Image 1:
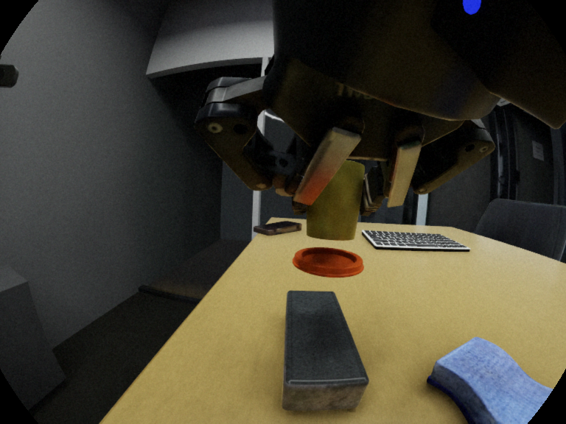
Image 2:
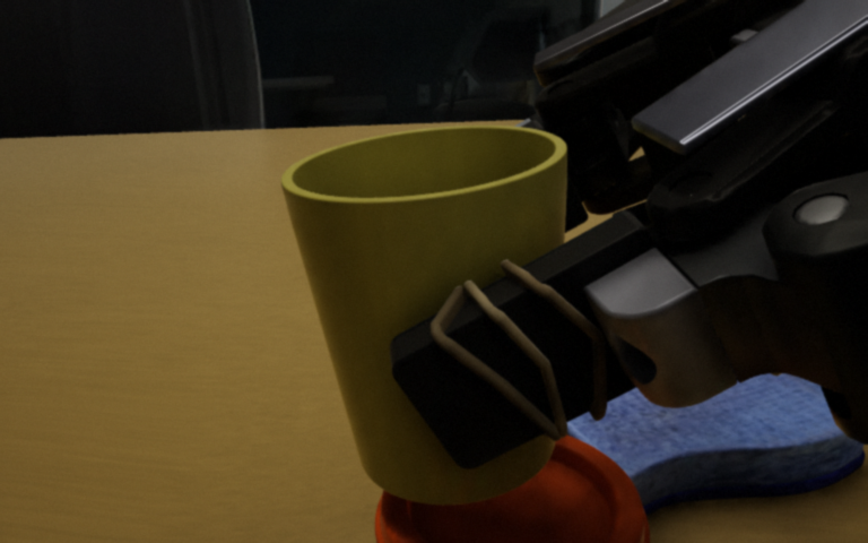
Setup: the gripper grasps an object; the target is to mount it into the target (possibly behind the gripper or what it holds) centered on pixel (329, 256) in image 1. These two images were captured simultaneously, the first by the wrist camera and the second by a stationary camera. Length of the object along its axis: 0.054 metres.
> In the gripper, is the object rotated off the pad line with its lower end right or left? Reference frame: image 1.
Left
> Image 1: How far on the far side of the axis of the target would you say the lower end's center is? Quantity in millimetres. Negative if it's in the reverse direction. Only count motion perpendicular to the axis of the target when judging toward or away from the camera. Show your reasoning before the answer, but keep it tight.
Image 1: lower end at (330, 237), target at (329, 256)
Image 2: lower end at (457, 441), target at (510, 495)
Let g be the gap along the axis, d the offset away from image 1's camera, and s the offset to the right in image 1
s ≈ -0.4 mm
In image 1 it looks 14.4 mm out along the axis: 0.96 g + 0.29 d = 14.4
In image 2 it looks -10.0 mm across the axis (right is positive): -1.0 d - 0.02 s = -10.0
Solving: g = 12.0 mm, d = 10.0 mm
=> +10.0
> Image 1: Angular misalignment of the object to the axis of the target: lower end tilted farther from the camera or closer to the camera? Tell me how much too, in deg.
5 degrees closer
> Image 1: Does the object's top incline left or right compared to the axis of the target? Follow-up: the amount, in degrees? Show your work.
Lower end at (330, 237)
30 mm back along its center line: (333, 197)
If it were straight, that would be at (333, 197)
The difference has a component of 0.1 px left
At about 1.34 px/mm, that's 0.1 / 1.34 = 0.1 mm
Its top leans asin(0.1 / 30) = 0° that way
=> 0 degrees
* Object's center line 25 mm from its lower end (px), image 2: (442, 320)
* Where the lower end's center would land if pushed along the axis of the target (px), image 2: (457, 494)
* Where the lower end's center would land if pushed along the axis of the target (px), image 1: (329, 252)
